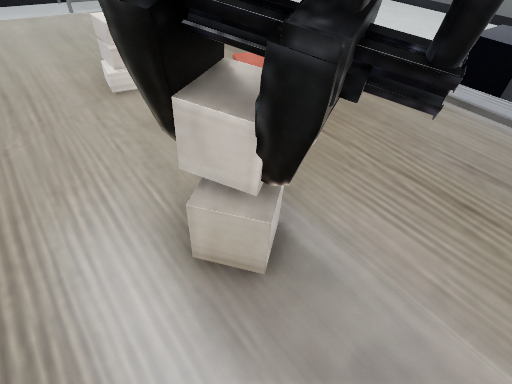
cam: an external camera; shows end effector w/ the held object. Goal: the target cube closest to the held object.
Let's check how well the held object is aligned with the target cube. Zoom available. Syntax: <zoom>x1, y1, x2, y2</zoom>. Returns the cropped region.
<zoom>100, 30, 360, 290</zoom>
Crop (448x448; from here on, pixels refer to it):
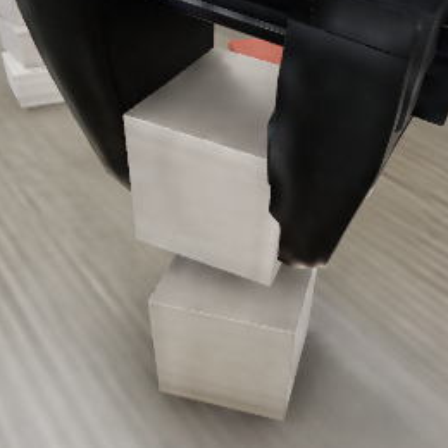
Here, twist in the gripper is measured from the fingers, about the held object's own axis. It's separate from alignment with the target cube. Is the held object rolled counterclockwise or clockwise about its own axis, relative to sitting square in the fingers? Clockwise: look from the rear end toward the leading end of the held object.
counterclockwise
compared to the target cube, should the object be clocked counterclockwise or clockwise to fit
counterclockwise
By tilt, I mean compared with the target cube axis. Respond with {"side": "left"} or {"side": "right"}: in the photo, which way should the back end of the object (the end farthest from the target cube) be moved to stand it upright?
{"side": "left"}
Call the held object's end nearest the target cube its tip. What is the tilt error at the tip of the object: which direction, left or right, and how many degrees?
Left, 3°
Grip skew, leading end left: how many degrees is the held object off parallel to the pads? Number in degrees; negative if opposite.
0
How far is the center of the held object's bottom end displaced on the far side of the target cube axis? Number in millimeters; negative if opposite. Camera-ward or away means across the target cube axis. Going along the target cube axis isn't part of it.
+10.3
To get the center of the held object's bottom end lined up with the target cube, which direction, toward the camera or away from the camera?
toward
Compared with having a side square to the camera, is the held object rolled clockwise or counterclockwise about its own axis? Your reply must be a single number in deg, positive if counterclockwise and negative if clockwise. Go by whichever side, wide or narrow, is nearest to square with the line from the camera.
-20
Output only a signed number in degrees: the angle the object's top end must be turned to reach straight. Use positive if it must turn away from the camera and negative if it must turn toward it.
7
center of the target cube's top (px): (240, 268)
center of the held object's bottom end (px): (230, 218)
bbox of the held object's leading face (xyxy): [135, 161, 313, 287]
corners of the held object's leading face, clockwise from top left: (197, 161), (313, 199), (269, 287), (135, 240)
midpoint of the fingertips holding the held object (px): (236, 192)
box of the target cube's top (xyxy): [146, 216, 321, 333]
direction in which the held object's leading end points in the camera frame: [-0.11, 0.65, 0.75]
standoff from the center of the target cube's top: 4.9 mm
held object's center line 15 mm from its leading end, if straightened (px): (230, 154)
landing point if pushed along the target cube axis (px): (230, 237)
